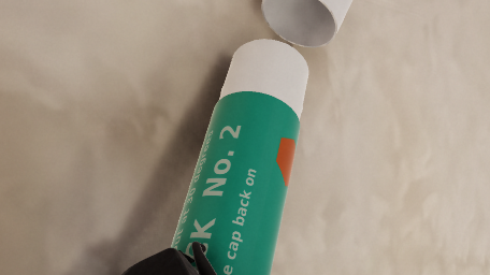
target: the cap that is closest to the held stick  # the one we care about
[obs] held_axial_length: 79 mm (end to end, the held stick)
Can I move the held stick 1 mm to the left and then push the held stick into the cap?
Not yet. That move goes the wrong way. Swing the held stick's rear end 9.9° to the left and 12.0° away from the viewer, pivoting on its leading end. Shift the held stick 1 mm to the right. Then push it straight in.
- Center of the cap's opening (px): x=298, y=19
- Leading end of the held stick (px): x=270, y=68
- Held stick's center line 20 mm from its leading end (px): x=252, y=136
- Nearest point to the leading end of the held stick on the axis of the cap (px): x=272, y=69
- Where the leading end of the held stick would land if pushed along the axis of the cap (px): x=296, y=17
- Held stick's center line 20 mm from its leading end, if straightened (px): x=232, y=138
